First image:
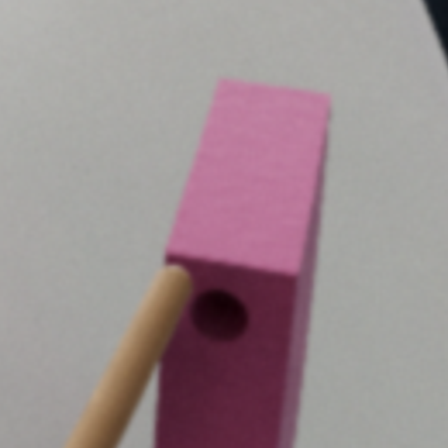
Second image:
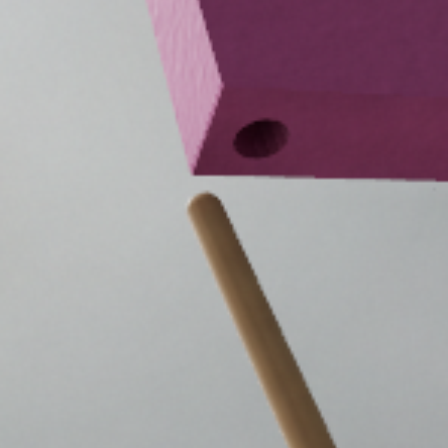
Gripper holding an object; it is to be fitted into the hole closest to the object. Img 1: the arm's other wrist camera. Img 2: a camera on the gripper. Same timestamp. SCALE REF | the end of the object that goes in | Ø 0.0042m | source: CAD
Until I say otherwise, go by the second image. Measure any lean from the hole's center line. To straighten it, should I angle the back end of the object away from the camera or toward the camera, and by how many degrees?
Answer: Toward the camera, 15 degrees

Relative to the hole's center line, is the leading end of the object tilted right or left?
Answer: left

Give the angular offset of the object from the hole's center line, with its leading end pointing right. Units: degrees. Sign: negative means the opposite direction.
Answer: -9

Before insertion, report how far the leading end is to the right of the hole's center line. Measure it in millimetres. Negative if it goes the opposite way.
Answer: -7.8

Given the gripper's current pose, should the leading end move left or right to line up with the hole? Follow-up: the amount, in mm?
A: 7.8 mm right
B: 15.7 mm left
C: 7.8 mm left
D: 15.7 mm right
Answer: A
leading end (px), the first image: [178, 273]
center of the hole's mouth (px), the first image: [219, 316]
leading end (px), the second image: [198, 195]
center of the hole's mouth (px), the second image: [261, 139]
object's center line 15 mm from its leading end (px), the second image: [255, 321]
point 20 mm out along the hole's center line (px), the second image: [306, 290]
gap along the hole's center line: 4.6 mm
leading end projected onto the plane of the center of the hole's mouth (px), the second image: [189, 162]
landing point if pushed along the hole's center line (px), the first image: [185, 249]
